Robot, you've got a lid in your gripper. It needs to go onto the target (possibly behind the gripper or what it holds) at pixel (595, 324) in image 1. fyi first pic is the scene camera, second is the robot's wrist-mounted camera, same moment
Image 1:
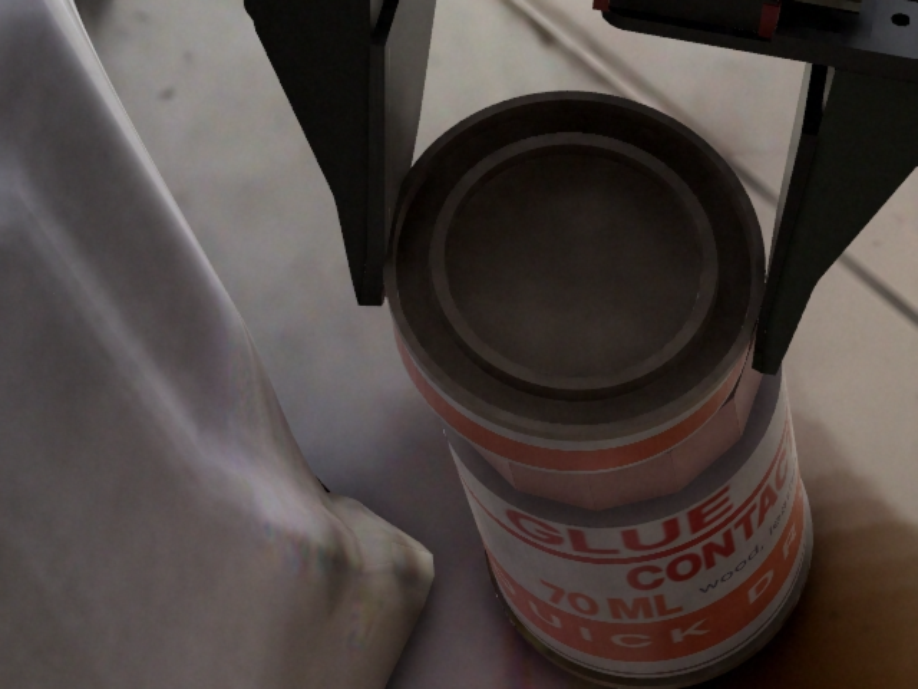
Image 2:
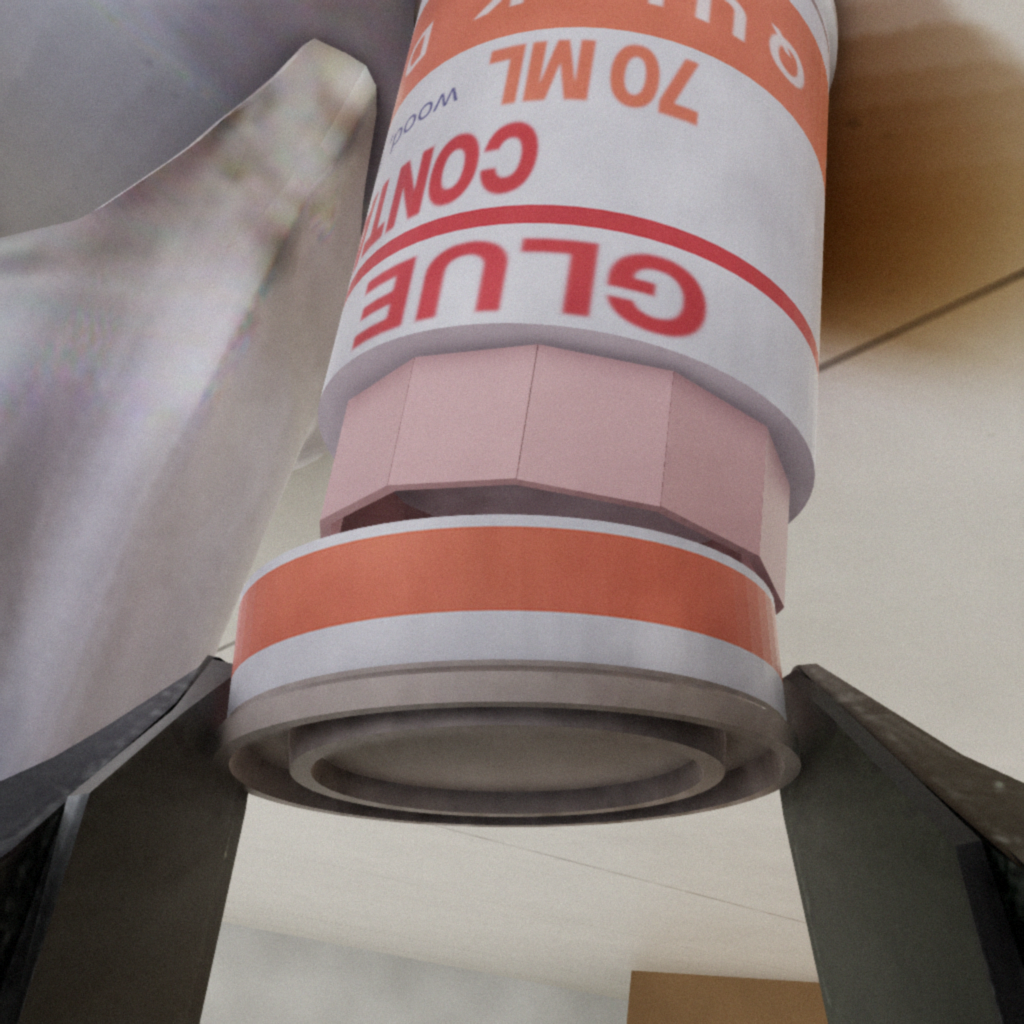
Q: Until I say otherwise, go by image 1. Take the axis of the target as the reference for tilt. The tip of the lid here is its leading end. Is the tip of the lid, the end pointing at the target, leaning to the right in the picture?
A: No
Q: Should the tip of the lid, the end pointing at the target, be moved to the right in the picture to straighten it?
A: Yes
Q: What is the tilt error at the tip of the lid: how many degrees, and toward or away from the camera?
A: 3° away from the camera
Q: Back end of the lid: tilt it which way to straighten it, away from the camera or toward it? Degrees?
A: Away from the camera, 3°
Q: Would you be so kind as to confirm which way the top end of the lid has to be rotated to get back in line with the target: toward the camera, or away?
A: Away
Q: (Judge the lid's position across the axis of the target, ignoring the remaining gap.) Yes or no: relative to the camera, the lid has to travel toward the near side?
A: Yes
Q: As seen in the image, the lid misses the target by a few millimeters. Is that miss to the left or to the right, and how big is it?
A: To the left, 4 mm
